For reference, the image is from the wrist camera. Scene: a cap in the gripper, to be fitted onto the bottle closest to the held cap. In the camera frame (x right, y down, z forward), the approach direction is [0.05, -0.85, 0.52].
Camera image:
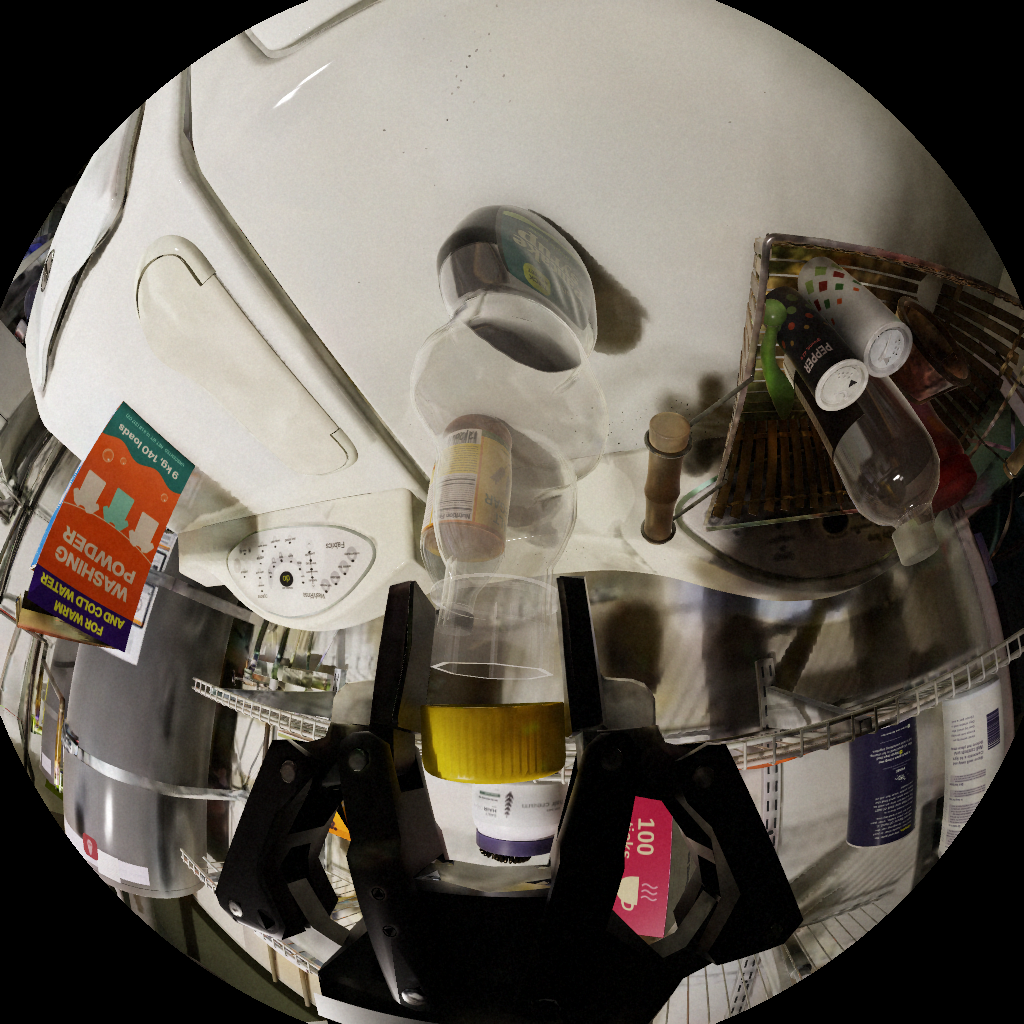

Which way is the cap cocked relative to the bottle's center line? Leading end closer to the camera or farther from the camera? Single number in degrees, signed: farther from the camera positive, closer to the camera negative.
-3

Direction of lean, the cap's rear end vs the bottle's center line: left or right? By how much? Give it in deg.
5° right

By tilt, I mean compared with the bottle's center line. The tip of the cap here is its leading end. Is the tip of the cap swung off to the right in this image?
No.

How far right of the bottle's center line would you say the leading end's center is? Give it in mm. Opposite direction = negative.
0.5

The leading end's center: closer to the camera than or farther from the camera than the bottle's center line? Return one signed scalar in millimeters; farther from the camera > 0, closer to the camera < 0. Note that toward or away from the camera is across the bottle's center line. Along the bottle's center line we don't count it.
4.8

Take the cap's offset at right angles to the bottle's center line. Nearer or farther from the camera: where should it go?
nearer

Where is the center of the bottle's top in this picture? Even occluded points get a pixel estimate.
[491, 672]

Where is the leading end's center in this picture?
[492, 705]

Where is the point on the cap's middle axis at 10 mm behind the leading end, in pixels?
[493, 744]

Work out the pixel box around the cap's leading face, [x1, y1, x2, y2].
[420, 701, 563, 707]

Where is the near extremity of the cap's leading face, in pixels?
[492, 707]

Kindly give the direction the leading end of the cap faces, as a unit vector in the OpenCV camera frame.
[-0.04, -0.88, 0.46]

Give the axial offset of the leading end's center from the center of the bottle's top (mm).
7.7

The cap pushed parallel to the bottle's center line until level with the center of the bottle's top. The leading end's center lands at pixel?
[494, 675]
